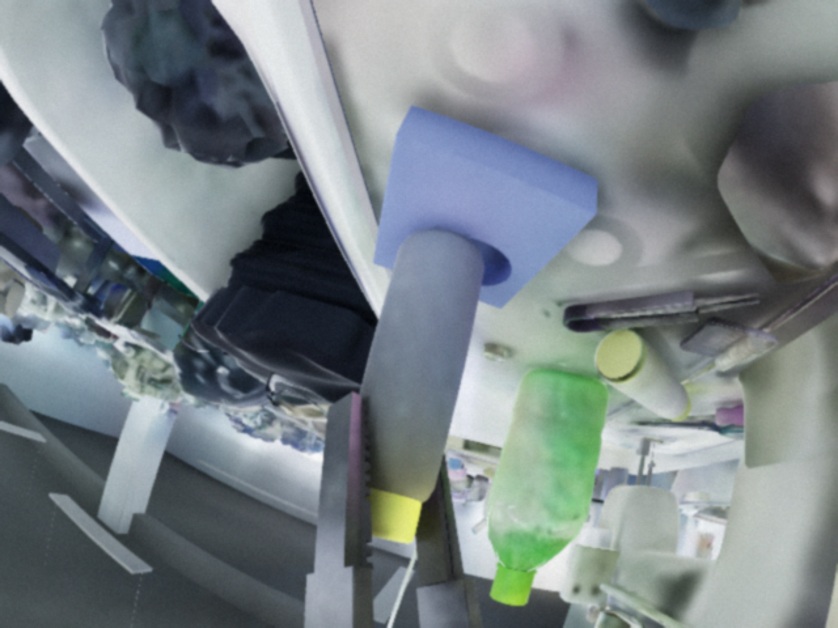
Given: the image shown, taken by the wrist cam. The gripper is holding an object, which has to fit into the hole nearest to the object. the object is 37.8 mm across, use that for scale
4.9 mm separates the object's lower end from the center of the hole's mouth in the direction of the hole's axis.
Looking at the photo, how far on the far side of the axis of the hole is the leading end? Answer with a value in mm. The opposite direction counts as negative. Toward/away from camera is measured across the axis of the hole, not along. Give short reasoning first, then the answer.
Leading end at (442, 256), hole at (468, 263)
Gap along the axis ≈ 4.9 mm
Pushed straight in, it lands at (445, 247)
Its miss has a component of 8.2 px nearer to the camera
Scale that way ≈ 1.17 px/mm
Offset = 8.2 / 1.17 = 7.0 mm
Answer: -7.0
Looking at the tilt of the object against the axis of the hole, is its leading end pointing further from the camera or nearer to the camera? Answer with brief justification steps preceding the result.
Leading end at (442, 256)
50 mm back along its center line: (417, 358)
If it were straight, that would be at (408, 363)
The difference has a component of 5.5 px nearer to the camera
At about 0.71 px/mm, that's 5.5 / 0.71 = 7.7 mm
Its tail end leans asin(7.7 / 50) = 9° that way, so its leading end points further from the camera
Answer: further
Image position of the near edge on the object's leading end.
(448, 228)
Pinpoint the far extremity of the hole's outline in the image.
(461, 282)
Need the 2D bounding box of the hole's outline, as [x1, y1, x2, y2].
[426, 236, 511, 285]
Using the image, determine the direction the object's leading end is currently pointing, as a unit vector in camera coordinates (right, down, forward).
[0.21, -0.83, 0.52]
